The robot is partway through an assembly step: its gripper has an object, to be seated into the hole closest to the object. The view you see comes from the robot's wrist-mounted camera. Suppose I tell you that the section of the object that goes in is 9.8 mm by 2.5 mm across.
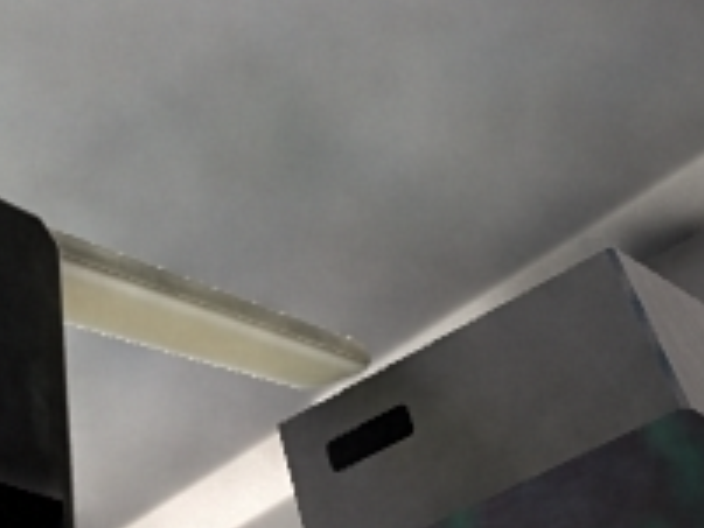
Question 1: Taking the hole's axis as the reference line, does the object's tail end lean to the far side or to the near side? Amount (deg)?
near side, 7.2°
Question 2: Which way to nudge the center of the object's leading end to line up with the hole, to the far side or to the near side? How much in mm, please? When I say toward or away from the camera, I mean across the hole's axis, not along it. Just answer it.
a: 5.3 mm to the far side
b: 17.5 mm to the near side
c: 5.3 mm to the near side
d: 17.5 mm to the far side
c
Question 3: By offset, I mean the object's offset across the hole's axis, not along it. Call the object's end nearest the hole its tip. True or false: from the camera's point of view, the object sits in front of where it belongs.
False
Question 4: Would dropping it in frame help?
Yes
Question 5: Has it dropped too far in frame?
No
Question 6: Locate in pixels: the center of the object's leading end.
(341, 369)
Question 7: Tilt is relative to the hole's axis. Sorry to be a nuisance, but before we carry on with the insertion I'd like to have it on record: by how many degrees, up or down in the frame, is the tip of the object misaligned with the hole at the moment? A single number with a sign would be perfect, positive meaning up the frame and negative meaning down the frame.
+3.8°
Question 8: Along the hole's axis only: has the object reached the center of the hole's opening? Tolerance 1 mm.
yes
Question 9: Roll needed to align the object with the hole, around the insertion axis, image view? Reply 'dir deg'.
ccw 6.3
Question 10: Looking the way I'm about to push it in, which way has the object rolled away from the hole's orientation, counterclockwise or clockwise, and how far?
Clockwise, 6.3°.
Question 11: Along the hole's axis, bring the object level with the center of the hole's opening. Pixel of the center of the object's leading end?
(345, 371)
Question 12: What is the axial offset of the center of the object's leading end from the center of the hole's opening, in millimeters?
0.7 mm
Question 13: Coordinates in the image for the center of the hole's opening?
(369, 438)
